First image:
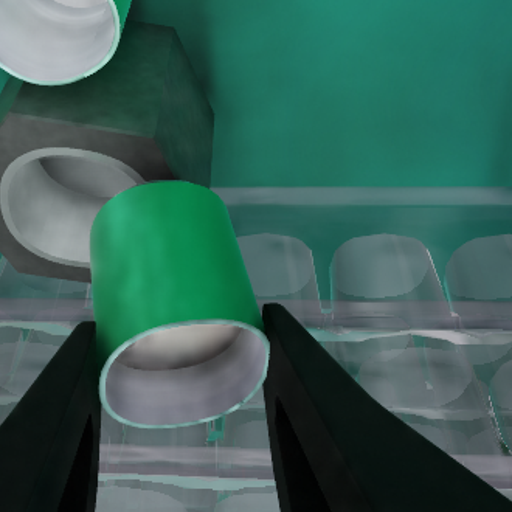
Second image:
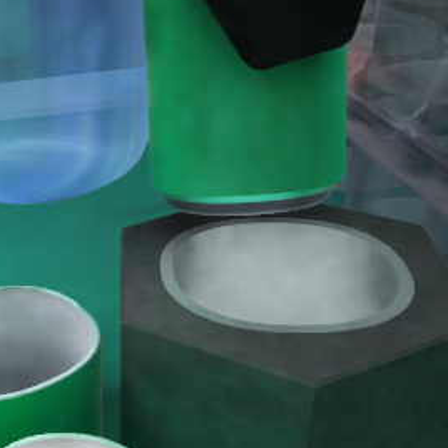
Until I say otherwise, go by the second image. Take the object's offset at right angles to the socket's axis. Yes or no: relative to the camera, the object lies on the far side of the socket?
Yes
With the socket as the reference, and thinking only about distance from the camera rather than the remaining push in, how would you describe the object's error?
Further from the camera than the target
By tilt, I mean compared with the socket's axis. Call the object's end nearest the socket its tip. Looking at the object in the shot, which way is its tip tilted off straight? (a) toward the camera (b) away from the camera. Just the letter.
a
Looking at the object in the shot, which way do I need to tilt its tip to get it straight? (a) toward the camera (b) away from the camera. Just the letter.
b
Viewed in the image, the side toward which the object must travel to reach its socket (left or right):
Right
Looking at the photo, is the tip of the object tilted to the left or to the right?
To the right.
